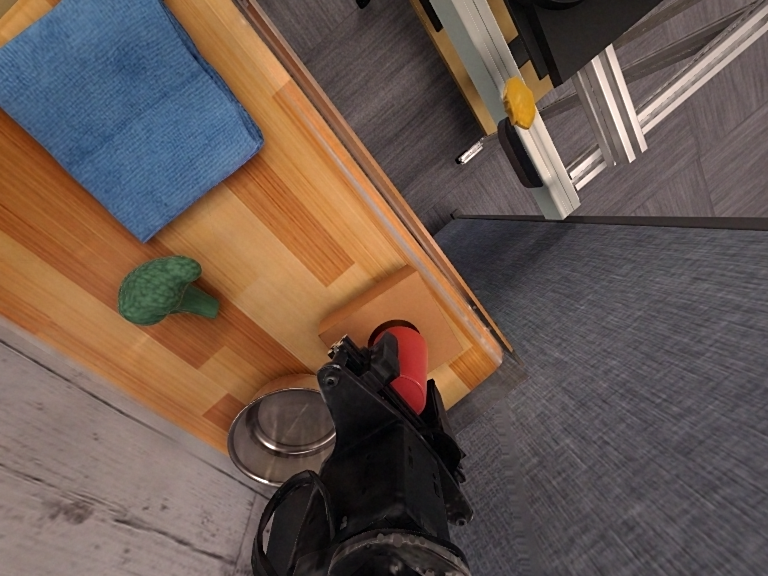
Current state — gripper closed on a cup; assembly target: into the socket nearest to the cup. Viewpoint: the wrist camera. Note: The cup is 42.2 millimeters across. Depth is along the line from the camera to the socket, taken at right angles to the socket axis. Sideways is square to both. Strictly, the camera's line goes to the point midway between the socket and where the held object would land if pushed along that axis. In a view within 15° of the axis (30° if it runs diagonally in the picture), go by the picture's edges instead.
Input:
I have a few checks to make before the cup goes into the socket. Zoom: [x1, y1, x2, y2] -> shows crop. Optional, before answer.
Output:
[330, 290, 450, 410]
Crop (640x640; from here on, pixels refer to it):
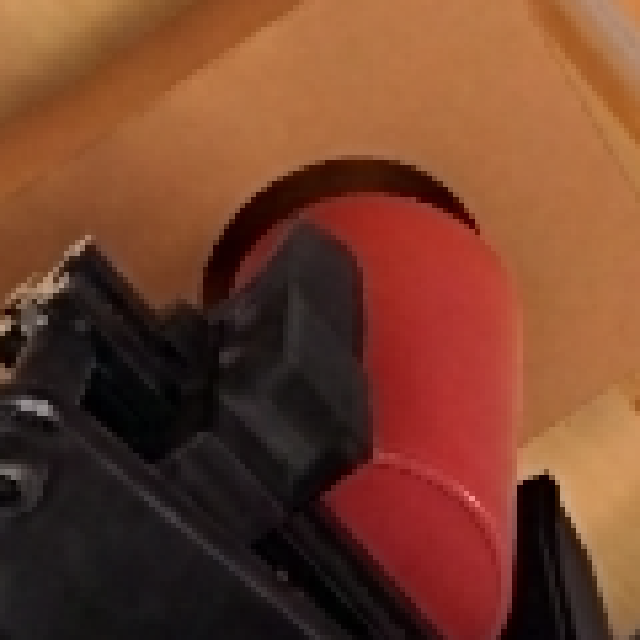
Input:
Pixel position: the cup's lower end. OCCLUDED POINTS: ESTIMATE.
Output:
x=373, y=329
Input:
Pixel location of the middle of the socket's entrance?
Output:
x=346, y=294
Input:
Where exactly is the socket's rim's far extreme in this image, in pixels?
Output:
x=399, y=407
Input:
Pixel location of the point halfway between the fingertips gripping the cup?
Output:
x=381, y=410
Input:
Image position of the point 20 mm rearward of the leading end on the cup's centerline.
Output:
x=369, y=408
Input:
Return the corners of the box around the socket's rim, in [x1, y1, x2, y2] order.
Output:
[199, 157, 487, 423]
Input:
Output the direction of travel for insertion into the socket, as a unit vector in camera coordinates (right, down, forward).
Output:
[-0.18, -0.27, 0.95]
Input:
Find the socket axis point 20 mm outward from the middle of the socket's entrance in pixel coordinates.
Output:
x=379, y=366
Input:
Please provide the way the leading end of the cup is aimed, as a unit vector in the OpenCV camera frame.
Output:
[0.09, -0.28, 0.96]
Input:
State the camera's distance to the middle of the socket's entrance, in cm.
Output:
20.7 cm
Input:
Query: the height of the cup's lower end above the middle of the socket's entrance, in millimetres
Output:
5.8
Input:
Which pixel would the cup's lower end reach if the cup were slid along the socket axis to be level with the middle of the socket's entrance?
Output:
x=364, y=309
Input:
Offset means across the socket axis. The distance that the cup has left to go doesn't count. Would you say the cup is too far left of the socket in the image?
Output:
No
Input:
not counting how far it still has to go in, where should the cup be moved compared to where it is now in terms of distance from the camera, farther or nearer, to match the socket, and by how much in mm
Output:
nearer, 3.5 mm
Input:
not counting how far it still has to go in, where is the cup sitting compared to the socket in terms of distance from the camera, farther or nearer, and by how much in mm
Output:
farther, 3.5 mm
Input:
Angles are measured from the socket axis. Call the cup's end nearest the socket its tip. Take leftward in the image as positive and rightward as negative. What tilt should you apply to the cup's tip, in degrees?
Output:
14°
